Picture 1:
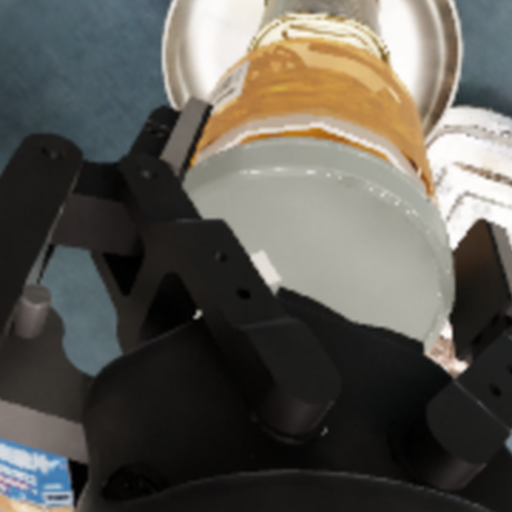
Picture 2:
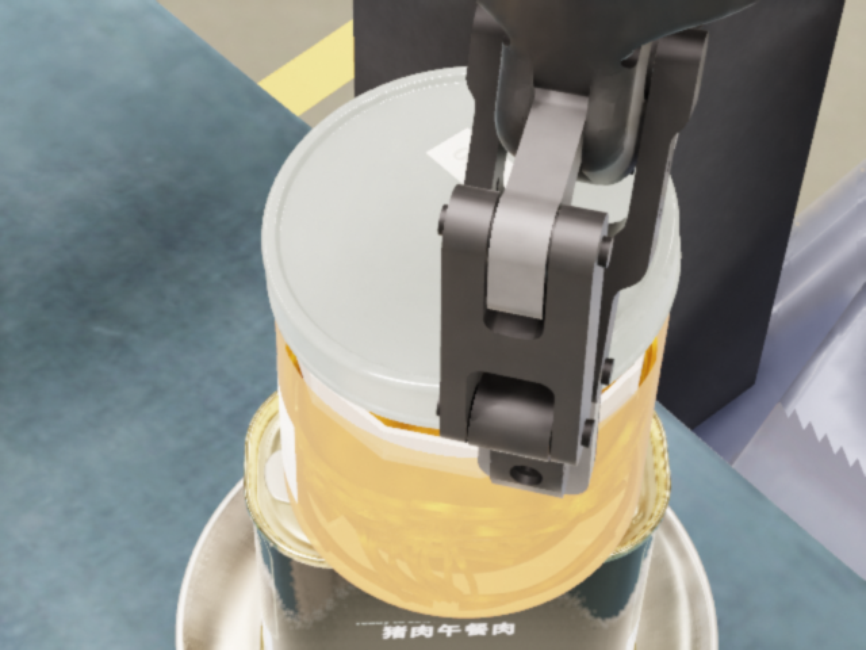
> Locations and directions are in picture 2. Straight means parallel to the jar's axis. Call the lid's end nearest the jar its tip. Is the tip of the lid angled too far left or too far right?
Too far right
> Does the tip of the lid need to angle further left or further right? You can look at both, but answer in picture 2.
Further left
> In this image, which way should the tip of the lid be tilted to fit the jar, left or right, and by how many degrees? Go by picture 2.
Left, 5 degrees
